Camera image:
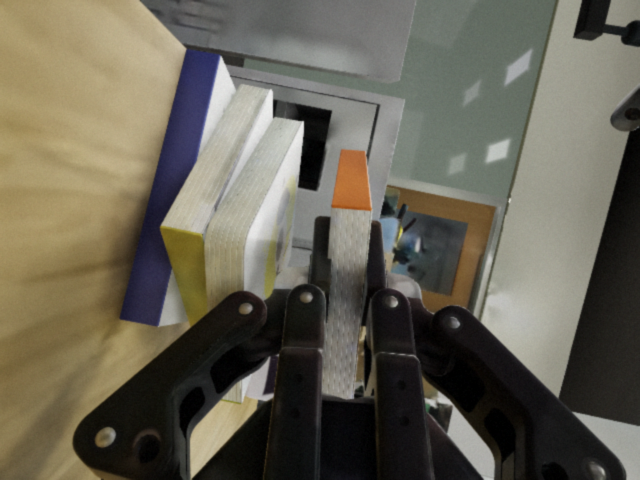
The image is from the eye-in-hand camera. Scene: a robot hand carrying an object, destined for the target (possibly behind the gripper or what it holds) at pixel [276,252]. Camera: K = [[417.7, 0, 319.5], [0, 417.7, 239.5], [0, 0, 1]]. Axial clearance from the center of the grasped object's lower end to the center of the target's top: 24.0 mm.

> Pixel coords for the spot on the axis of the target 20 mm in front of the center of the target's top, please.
(319, 260)
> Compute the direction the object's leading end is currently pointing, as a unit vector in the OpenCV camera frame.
[-1.00, -0.07, 0.05]
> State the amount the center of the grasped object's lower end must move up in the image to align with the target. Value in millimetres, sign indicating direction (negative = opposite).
-0.7
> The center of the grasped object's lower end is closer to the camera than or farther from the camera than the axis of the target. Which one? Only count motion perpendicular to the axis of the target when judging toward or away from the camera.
Farther
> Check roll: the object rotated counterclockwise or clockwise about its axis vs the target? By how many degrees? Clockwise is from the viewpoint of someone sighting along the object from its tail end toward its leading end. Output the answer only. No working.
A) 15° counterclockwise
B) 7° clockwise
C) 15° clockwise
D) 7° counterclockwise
C
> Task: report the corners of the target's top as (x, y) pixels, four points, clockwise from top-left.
(305, 116), (290, 256), (243, 405), (246, 243)
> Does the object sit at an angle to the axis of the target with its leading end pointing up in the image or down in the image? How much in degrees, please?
Down, 6°
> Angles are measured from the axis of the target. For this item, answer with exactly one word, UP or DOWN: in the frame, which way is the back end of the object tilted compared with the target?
UP
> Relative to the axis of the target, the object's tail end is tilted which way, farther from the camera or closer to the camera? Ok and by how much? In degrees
Closer, 1°
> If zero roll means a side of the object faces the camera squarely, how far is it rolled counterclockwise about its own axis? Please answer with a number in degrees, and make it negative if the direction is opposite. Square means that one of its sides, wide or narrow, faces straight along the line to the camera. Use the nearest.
26
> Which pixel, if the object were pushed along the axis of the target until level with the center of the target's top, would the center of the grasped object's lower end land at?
(280, 251)
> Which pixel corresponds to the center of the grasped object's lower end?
(329, 260)
